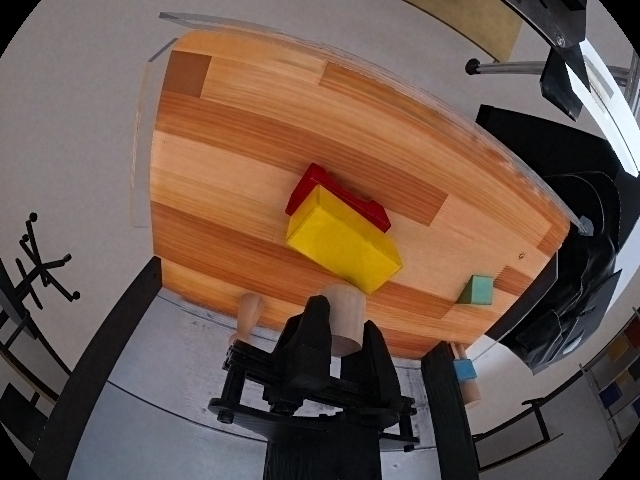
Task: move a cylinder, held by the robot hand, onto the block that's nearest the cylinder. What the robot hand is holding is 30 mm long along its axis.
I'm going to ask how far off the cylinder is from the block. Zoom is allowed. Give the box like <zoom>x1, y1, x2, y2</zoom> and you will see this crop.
<zoom>240, 160, 500, 420</zoom>
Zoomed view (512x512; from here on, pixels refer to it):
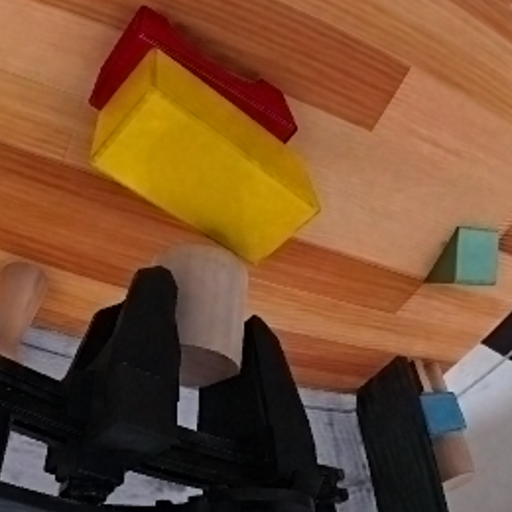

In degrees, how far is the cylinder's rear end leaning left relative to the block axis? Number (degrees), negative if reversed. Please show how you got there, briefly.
Leading end at (198, 273)
20 mm back along its center line: (189, 334)
If it were straight, that would be at (200, 327)
The difference has a component of 11.7 px left
At about 3.77 px/mm, that's 11.7 / 3.77 = 3.1 mm
Its rear end leans asin(3.1 / 20) = 9° that way, so its leading end points right
Answer: 9

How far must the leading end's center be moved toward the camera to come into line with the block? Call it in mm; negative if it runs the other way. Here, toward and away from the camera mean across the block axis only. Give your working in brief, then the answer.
Leading end at (198, 273), block at (211, 189)
Gap along the axis ≈ 4.3 mm
Pushed straight on, it lands at (198, 263)
Its miss has a component of 72.5 px away from the camera
Scale that way ≈ 2.7 px/mm
Offset = 72.5 / 2.7 = 26.9 mm
Answer: 26.9

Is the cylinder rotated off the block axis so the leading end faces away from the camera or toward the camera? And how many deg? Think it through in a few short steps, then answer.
If it were straight, the cylinder would be seen about 46° from end-on
It's seen about 56° from end-on
Its rear end leans 56 - 46 = 10° away from the camera, so its leading end points toward the camera
Answer: Toward, 10°

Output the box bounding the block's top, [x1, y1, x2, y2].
[86, 85, 324, 269]

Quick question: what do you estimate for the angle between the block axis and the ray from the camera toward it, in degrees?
36°

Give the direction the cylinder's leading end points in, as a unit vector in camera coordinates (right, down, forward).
[0.17, -0.68, 0.72]

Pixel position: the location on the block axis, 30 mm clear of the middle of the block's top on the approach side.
(218, 270)

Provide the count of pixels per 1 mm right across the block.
3.8
